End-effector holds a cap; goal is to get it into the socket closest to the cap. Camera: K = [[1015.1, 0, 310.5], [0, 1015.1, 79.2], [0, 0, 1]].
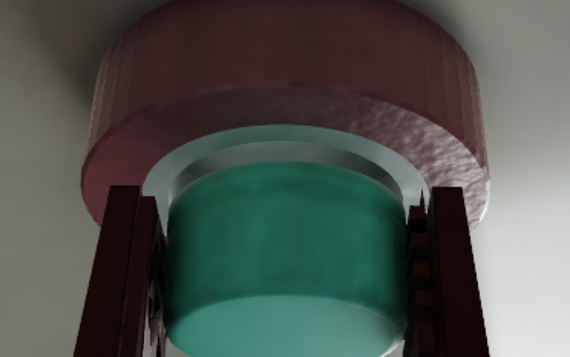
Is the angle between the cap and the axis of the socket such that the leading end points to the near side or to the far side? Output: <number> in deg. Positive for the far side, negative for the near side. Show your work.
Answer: Leading end at (287, 220)
10 mm back along its center line: (286, 287)
If it were straight, that would be at (285, 286)
The difference has a component of 1.2 px to the far side
At about 3.26 px/mm, that's 1.2 / 3.26 = 0.4 mm
Its back end leans asin(0.4 / 10) = 2° that way, so its leading end points to the near side
Final answer: -2
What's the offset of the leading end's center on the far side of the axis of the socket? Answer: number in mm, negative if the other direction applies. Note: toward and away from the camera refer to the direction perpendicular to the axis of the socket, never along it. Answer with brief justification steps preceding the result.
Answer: Leading end at (287, 220), socket at (285, 205)
Gap along the axis ≈ 8.8 mm
Pushed straight in, it lands at (288, 167)
Its miss has a component of 38.4 px to the near side
Scale that way ≈ 3.45 px/mm
Offset = 38.4 / 3.45 = 11.1 mm
Final answer: -11.1
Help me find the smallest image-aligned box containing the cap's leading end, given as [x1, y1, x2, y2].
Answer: [168, 160, 405, 270]
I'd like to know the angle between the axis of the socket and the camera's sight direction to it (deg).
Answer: 60
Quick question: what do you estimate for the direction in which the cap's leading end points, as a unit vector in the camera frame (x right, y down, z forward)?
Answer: [0.00, -0.82, 0.57]
